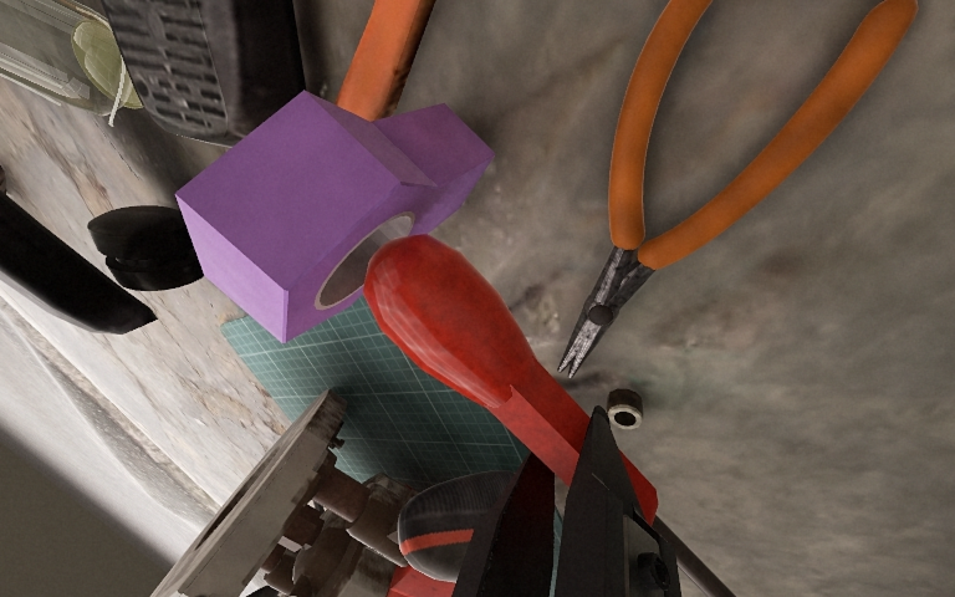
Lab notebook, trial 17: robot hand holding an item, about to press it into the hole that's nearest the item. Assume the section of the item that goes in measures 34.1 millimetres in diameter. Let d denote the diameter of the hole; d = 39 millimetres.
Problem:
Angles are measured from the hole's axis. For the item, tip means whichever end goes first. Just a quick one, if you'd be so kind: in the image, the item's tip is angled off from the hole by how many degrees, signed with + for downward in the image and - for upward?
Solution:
-3°
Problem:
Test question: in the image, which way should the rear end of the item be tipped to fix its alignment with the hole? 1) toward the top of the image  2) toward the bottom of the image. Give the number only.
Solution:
1
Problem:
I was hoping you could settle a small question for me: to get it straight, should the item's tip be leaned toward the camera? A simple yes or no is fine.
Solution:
Yes
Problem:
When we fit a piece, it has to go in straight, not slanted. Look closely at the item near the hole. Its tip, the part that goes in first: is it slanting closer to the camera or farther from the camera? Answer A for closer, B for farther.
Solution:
B
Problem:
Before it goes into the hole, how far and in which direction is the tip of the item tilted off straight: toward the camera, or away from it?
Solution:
5° away from the camera
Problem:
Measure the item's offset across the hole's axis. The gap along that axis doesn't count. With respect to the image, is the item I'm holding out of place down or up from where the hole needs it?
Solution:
up
